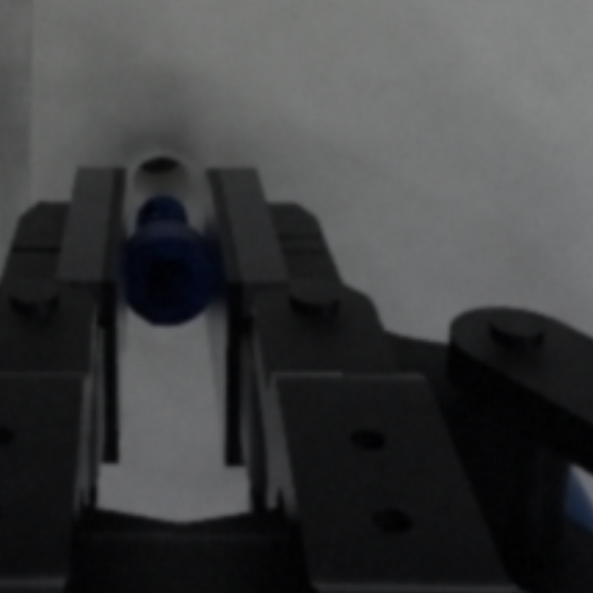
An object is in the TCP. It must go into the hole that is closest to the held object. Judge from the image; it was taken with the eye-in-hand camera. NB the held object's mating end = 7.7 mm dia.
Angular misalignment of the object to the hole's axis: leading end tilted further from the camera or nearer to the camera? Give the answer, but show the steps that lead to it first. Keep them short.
If it were straight, the object would be seen about 29° from end-on
It's seen about 17° from end-on
Its back end leans 29 - 17 = 12° nearer to the camera, so its leading end points further from the camera
Answer: further
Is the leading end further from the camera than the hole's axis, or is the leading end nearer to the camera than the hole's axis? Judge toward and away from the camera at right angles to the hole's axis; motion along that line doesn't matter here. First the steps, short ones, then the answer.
Leading end at (161,220), hole at (161,185)
Gap along the axis ≈ 4.3 mm
Pushed straight in, it lands at (160,206)
Its miss has a component of 21.2 px further from the camera
Scale that way ≈ 5.83 px/mm
Offset = 21.2 / 5.83 = 3.6 mm
Answer: further
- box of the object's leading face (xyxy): [135, 194, 188, 245]
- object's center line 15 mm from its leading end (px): (165,253)
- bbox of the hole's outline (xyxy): [132, 158, 191, 211]
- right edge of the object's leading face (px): (187,217)
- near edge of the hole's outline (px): (158,158)
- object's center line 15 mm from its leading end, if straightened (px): (167,272)
